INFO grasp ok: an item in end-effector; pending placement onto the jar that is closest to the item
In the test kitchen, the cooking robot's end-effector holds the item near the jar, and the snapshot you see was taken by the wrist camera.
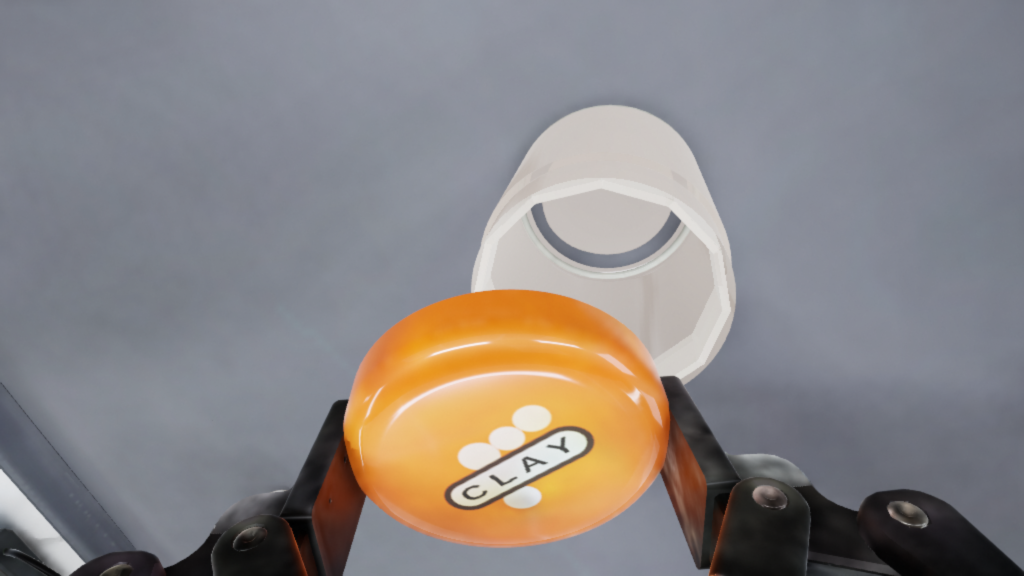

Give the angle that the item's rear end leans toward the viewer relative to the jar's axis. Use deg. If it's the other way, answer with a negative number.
-5
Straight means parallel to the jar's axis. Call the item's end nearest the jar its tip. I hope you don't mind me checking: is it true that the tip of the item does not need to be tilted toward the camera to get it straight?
Yes
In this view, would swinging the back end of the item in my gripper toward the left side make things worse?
No
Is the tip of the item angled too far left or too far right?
Too far left
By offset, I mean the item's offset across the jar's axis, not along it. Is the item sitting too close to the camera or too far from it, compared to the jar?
Too far
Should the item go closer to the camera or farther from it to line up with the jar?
Closer
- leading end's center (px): x=507, y=411
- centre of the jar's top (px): x=596, y=304
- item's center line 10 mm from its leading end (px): x=509, y=445
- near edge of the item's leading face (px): x=528, y=287
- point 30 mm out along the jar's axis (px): x=591, y=374
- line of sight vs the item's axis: 48°
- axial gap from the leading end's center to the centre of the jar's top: 25.0 mm
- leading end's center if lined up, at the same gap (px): x=592, y=361
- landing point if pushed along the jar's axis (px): x=523, y=351
